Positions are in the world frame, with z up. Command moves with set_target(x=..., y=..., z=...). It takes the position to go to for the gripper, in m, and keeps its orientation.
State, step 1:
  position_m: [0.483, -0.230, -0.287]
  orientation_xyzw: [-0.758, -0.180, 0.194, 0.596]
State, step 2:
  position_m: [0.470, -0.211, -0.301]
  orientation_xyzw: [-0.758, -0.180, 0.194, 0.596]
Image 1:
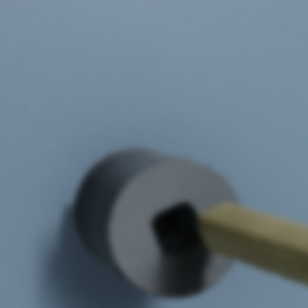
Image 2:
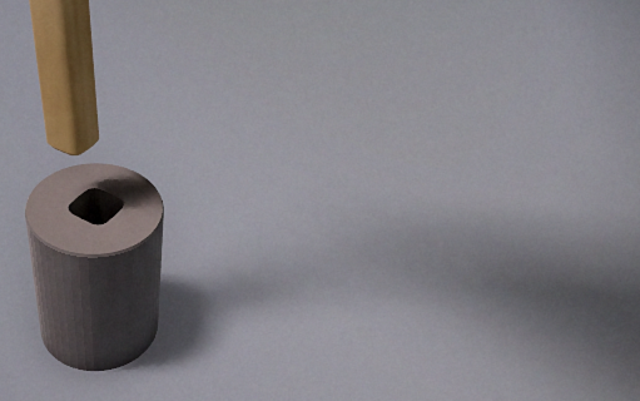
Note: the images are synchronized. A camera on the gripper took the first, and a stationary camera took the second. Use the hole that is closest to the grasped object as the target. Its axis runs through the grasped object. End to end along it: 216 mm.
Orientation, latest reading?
[-0.758, -0.180, 0.194, 0.596]

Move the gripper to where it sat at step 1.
set_target(x=0.483, y=-0.230, z=-0.287)

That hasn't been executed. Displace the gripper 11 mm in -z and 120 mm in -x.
set_target(x=0.350, y=-0.211, z=-0.312)
